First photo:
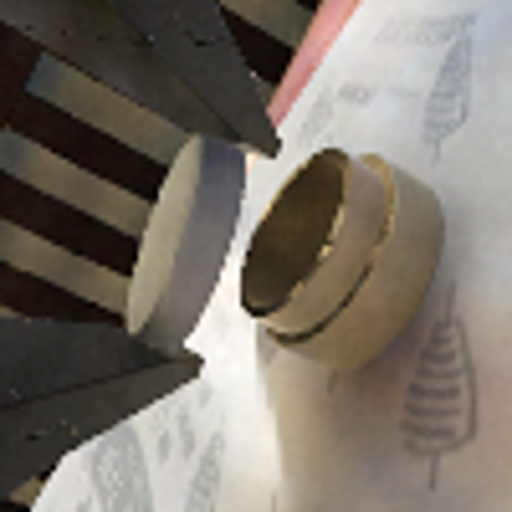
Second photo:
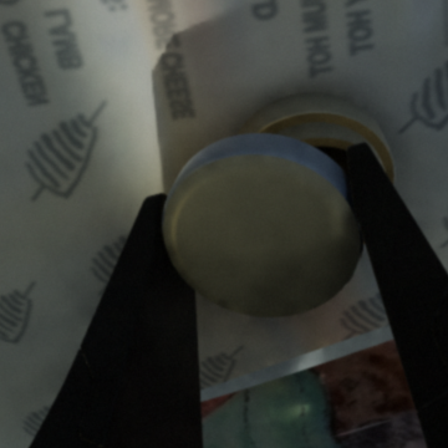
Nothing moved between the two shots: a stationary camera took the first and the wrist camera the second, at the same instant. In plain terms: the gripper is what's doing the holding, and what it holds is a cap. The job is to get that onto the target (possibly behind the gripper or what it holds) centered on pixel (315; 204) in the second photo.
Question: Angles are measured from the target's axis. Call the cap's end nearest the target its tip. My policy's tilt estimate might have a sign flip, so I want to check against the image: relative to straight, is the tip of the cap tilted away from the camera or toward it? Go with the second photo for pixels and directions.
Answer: The tip is tilted away from the camera.
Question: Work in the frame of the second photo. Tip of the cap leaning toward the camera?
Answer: No
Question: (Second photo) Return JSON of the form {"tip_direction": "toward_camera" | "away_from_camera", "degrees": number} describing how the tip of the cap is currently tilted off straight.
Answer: {"tip_direction": "away_from_camera", "degrees": 4}
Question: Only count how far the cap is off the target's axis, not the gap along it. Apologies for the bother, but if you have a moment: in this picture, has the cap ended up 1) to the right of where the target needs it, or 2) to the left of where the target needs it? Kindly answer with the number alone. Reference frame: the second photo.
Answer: 2
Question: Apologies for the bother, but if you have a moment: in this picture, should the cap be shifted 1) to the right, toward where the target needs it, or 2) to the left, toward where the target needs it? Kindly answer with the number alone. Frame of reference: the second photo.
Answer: 1
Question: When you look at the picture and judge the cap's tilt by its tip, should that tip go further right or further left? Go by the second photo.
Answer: The tip should go further left.
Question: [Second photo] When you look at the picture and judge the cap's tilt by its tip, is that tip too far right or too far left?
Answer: The tip is too far right.
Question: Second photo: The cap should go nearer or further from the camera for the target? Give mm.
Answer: Further, 5 mm.
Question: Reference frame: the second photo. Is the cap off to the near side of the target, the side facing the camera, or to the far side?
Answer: near
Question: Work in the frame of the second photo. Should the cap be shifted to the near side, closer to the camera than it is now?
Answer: No
